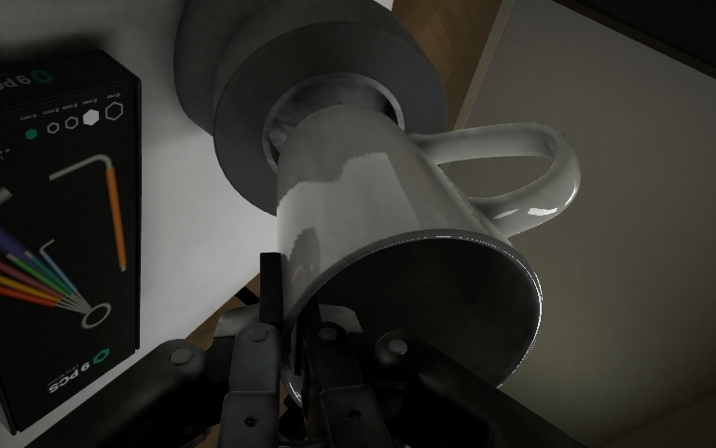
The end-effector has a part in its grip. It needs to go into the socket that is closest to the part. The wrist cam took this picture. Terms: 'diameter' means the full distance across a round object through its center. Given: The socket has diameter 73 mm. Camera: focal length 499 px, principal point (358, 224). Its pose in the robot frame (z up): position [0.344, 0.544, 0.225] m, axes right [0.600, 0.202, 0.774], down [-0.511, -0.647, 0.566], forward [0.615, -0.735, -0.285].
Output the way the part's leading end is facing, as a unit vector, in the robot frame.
[0.66, -0.31, -0.68]
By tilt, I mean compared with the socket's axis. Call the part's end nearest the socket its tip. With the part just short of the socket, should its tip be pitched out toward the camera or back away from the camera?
Out toward the camera
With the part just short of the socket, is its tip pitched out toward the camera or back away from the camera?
Back away from the camera
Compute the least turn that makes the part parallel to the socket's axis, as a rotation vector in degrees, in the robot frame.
[9, 2, 8]
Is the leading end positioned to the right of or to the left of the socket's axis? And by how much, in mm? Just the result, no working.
Right, 1 mm
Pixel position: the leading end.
(345, 169)
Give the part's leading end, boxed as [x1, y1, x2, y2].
[277, 103, 410, 226]
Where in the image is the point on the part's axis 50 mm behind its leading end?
(364, 218)
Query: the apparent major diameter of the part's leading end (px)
135 px
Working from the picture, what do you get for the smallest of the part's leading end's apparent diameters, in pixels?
120 px
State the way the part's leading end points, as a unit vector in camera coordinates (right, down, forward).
[-0.19, -0.52, 0.83]
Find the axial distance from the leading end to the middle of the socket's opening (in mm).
28 mm
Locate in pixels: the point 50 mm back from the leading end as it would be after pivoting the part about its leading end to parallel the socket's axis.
(365, 236)
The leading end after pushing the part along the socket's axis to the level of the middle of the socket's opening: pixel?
(336, 138)
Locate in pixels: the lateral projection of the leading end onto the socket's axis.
(343, 169)
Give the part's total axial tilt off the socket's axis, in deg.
11.9°
